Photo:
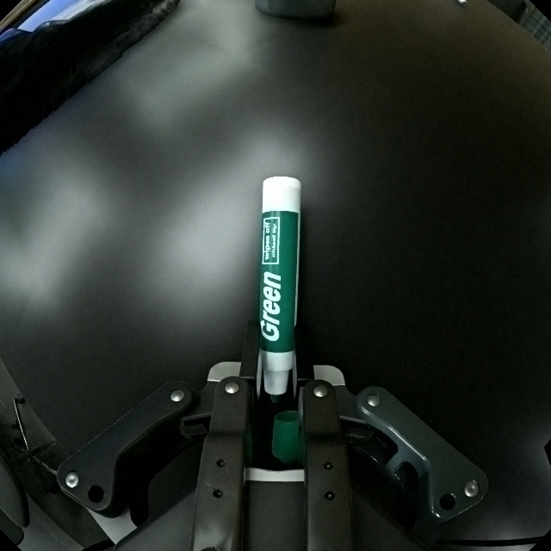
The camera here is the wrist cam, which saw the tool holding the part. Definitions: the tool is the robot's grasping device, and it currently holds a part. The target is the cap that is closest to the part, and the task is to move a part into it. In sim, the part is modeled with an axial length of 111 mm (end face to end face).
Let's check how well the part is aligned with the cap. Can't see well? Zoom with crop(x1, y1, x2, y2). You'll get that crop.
crop(220, 330, 330, 440)
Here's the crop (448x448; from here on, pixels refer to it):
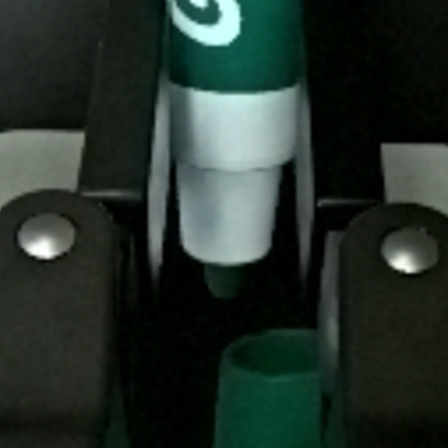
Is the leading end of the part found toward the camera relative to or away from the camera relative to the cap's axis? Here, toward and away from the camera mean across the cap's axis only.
Away
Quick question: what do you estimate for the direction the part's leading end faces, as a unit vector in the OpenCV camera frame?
[-0.03, 1.00, 0.01]
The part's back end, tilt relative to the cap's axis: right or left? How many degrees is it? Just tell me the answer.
4 deg right
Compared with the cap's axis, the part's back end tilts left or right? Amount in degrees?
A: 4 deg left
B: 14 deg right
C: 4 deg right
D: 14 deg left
C
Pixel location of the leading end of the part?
(224, 294)
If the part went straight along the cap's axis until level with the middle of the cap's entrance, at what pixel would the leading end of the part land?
(227, 342)
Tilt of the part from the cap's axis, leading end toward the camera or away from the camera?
Away
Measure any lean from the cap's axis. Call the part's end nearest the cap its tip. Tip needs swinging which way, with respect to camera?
Toward the camera.
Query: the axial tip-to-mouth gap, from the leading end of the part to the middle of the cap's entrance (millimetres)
7.0
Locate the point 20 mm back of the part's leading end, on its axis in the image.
(229, 153)
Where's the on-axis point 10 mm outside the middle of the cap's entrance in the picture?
(283, 280)
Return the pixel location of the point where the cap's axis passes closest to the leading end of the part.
(284, 302)
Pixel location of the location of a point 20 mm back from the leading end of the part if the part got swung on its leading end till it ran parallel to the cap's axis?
(217, 147)
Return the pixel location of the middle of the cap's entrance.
(285, 351)
